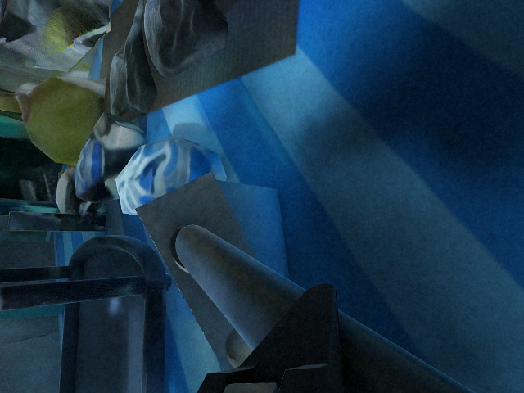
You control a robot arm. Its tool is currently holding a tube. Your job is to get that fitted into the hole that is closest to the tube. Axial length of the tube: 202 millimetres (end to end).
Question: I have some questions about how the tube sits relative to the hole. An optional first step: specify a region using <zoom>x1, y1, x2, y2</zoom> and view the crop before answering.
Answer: <zoom>160, 200, 320, 360</zoom>
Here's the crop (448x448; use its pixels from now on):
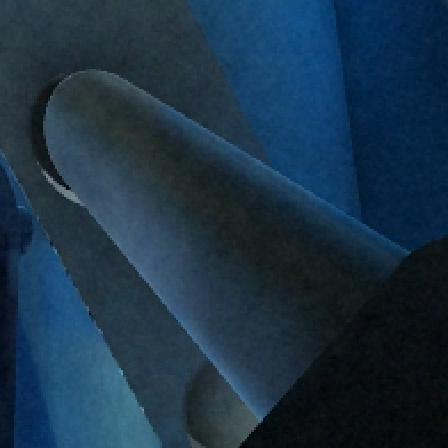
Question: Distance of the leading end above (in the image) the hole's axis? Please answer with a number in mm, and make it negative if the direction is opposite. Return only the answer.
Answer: 2
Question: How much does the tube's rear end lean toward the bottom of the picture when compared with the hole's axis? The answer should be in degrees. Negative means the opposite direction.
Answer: 7
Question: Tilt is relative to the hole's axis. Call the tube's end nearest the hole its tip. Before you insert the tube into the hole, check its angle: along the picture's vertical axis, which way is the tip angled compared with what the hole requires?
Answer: Up
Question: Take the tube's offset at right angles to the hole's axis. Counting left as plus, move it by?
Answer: 2 mm
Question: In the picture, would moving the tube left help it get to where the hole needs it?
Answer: Yes
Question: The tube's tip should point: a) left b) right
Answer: b
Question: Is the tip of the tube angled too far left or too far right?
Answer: Too far left
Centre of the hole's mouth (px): (90,140)
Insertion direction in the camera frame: [-0.31, 0.05, 0.95]
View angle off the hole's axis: 9 degrees
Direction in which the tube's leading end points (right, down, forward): [-0.42, -0.07, 0.90]
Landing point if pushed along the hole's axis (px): (97,132)
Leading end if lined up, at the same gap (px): (98,148)
